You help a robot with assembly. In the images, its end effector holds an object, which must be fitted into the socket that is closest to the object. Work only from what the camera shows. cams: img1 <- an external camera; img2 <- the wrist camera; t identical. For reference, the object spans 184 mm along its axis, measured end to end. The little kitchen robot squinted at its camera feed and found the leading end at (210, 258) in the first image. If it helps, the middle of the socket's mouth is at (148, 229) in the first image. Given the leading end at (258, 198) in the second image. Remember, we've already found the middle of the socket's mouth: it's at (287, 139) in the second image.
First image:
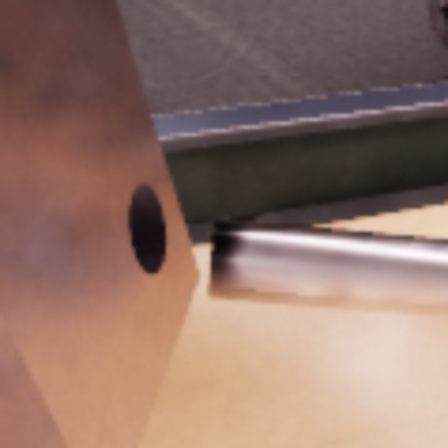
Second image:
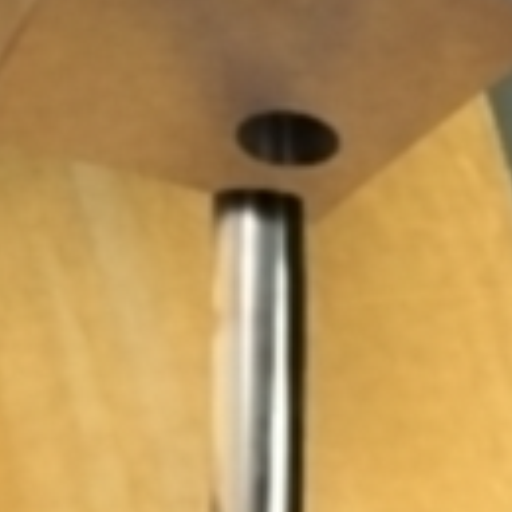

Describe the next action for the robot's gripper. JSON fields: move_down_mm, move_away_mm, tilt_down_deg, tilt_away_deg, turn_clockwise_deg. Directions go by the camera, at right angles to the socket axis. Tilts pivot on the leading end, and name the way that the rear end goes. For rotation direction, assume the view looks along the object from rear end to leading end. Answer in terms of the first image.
{"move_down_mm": -3.2, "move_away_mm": -0.3, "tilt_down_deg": -10, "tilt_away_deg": -16, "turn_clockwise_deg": 0}
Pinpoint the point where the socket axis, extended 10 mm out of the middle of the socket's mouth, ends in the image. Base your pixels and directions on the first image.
(250, 220)
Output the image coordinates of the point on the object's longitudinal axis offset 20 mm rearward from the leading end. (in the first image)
(409, 274)
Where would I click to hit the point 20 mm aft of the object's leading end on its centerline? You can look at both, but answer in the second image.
(256, 407)
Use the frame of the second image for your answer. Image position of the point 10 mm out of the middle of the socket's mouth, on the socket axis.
(289, 227)
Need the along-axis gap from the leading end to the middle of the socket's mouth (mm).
6 mm
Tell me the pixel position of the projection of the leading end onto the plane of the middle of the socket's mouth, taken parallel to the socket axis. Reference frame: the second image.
(257, 150)
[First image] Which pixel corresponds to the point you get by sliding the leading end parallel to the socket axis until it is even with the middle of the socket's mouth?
(153, 263)
